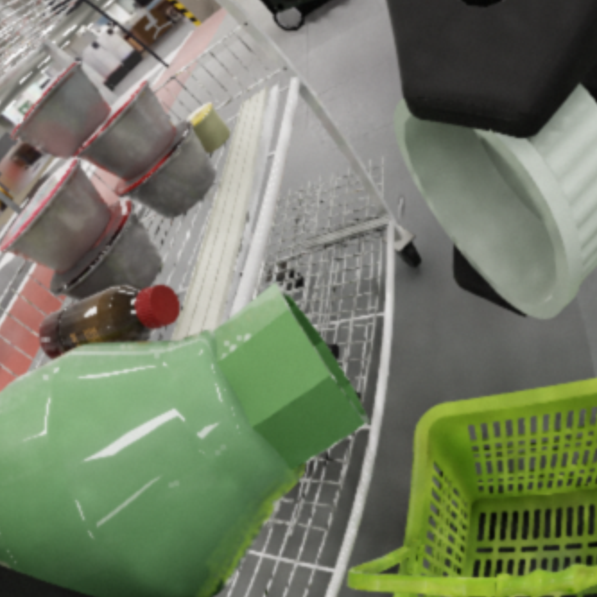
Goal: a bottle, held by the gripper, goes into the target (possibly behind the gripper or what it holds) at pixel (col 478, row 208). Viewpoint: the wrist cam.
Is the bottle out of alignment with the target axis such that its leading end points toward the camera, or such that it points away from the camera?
Toward

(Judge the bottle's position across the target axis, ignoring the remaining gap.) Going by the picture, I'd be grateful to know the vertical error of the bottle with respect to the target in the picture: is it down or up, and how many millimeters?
Down, 2.1 mm

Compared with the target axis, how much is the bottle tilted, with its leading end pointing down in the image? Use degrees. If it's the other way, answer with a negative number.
0

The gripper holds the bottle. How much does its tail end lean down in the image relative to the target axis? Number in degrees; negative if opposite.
0

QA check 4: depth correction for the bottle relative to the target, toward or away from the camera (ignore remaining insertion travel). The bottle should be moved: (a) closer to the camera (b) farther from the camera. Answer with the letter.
a

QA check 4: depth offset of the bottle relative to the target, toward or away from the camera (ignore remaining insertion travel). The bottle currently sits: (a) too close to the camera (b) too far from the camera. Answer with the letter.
b
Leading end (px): [326, 353]
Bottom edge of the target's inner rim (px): [541, 304]
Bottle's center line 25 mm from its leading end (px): [203, 436]
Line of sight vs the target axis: 66°

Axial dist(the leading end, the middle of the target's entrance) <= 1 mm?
No
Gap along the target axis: 28.5 mm
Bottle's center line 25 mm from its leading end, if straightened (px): [201, 437]
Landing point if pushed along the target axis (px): [463, 243]
